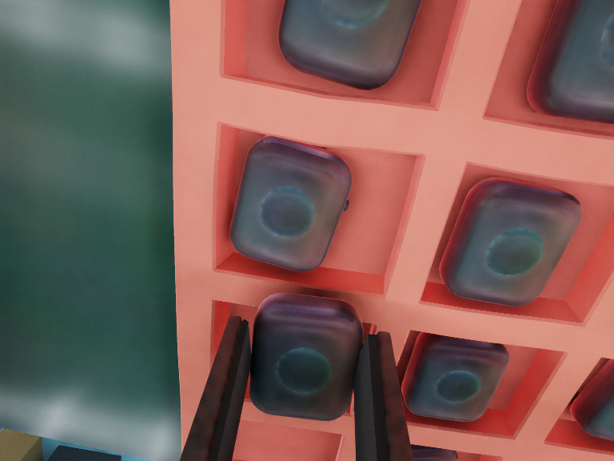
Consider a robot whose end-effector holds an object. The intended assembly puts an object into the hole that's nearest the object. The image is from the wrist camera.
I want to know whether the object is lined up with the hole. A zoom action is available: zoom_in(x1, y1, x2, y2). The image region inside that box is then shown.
zoom_in(170, 110, 520, 460)
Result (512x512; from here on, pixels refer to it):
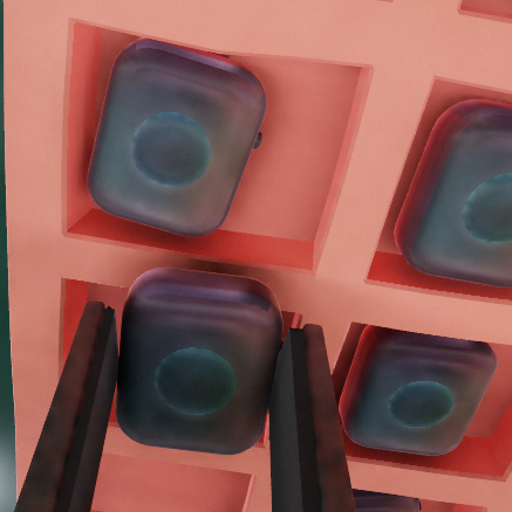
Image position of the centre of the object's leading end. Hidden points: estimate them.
(197,349)
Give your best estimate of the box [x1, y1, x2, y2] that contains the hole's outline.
[59, 277, 303, 447]
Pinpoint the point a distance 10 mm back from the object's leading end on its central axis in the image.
(195,375)
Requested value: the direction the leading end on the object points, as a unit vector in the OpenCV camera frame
[0.04, -0.29, 0.95]
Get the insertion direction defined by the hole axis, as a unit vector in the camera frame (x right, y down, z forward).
[0.05, -0.39, 0.92]
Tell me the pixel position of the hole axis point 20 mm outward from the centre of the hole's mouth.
(164,426)
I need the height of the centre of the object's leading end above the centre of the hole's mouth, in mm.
10.9
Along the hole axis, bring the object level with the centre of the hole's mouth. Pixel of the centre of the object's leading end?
(199,322)
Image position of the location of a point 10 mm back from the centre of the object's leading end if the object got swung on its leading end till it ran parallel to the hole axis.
(195,379)
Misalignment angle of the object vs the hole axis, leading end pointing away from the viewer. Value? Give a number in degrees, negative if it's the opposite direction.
6
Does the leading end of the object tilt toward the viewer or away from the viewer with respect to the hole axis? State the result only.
away
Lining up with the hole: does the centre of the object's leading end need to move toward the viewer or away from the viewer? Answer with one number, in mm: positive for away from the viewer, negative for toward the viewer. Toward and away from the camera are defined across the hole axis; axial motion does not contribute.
19.0
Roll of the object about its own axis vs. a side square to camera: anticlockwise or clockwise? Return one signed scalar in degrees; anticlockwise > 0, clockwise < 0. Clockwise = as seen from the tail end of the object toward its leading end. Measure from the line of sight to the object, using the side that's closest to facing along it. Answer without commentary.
-3
